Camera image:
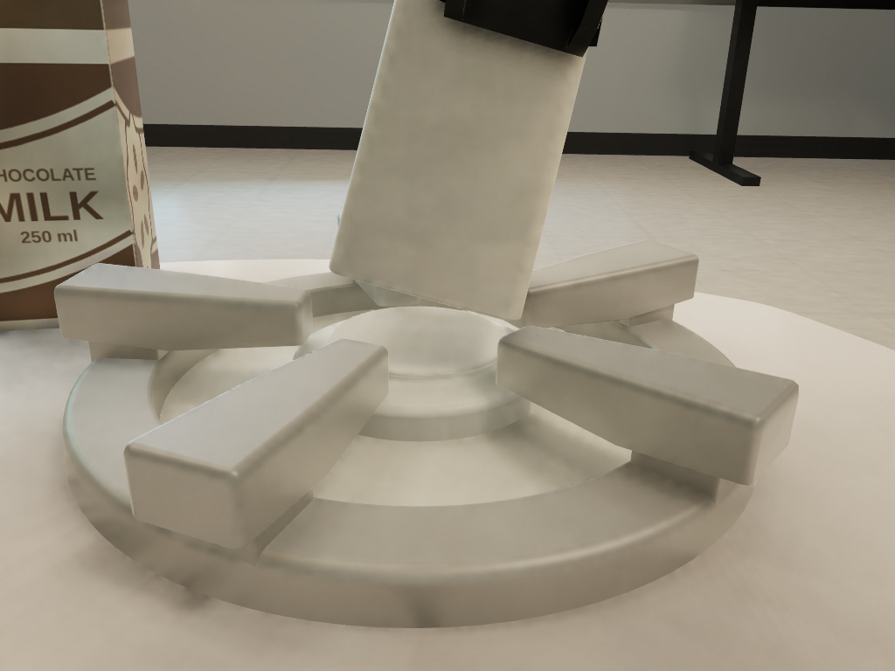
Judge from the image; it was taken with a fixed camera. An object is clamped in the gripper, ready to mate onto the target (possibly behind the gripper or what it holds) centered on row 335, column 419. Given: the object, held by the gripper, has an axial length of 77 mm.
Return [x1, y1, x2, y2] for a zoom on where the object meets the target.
[110, 0, 590, 480]
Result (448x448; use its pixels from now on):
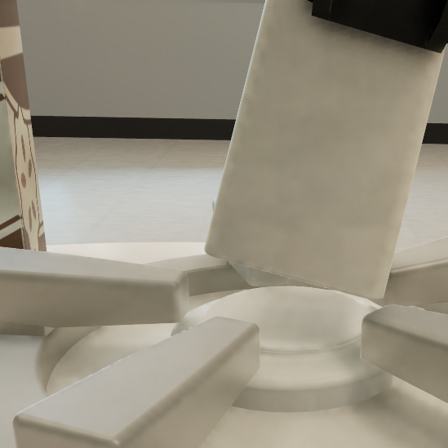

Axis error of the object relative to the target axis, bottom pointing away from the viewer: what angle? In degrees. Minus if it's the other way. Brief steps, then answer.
If it were straight, the object would be seen about 73° from end-on
It's seen about 70° from end-on
Its top leans 73 - 70 = 3° toward the viewer, so its bottom points away from the viewer
So: 3

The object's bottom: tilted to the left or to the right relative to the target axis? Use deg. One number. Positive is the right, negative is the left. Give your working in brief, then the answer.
Bottom at x=304, y=249
30 mm back along its center line: x=340, y=104
If it were straight, that would be at x=306, y=98
The difference has a component of 33.3 px to the right
At about 5.27 px/mm, that's 33.3 / 5.27 = 6.3 mm
Its top leans asin(6.3 / 30) = 12° that way, so its bottom points to the left
So: -12

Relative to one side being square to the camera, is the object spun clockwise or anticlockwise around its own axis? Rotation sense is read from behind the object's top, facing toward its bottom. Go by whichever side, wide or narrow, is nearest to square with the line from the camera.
clockwise

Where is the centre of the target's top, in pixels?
x=288, y=313

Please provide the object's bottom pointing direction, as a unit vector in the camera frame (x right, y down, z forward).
[-0.23, 0.88, 0.42]

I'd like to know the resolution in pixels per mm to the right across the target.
4.7

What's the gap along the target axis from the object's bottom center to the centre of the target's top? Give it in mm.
14.6 mm

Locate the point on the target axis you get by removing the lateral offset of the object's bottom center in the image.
x=288, y=248

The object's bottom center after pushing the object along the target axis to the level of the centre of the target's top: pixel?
x=302, y=315
